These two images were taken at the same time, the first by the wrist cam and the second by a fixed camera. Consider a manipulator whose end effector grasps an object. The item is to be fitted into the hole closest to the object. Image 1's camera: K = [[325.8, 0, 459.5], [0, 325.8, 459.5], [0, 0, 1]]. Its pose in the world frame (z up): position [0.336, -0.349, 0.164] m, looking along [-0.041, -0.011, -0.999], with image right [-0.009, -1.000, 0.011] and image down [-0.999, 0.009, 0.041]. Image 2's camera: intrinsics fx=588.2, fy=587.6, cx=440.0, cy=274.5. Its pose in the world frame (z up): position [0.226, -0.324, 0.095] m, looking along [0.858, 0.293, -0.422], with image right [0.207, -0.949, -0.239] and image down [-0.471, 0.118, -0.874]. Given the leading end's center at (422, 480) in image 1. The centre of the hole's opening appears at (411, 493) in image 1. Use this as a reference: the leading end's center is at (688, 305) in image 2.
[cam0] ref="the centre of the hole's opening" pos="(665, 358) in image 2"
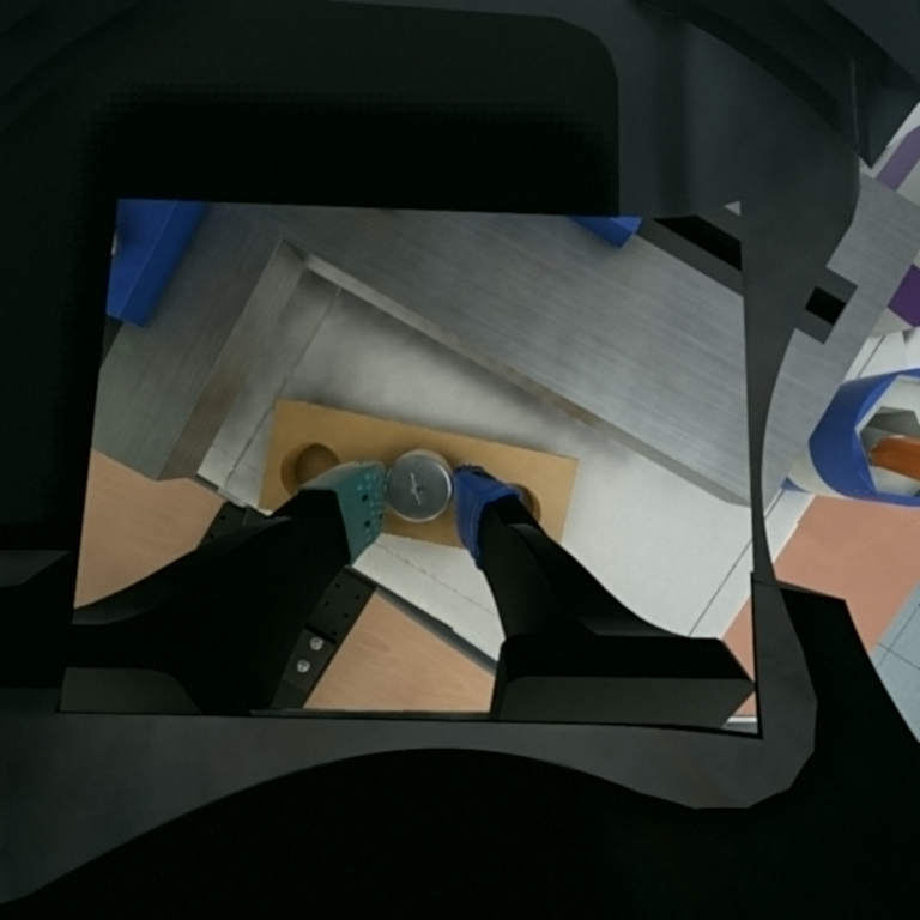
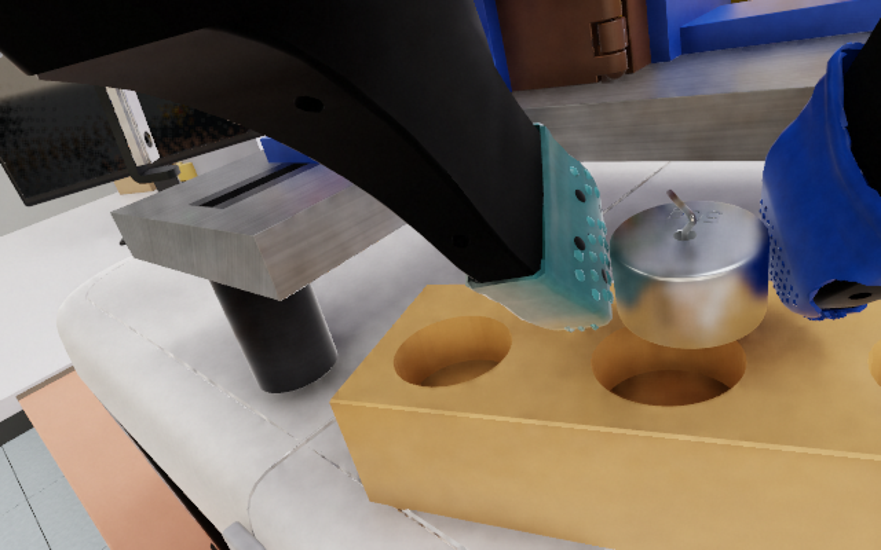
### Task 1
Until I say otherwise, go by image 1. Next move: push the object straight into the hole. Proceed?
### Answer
No. Tilt the object's rear end 6° up in the image, pivoting on its leading end. Move the object 5.2 mm left and 6.2 mm down in the image. Then push it straight in.
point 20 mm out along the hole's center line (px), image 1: (403, 501)
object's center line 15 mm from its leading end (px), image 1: (417, 489)
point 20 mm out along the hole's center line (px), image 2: (655, 258)
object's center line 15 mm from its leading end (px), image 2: (684, 233)
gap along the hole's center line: 6.7 mm
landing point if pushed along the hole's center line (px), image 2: (691, 336)
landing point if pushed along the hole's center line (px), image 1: (423, 478)
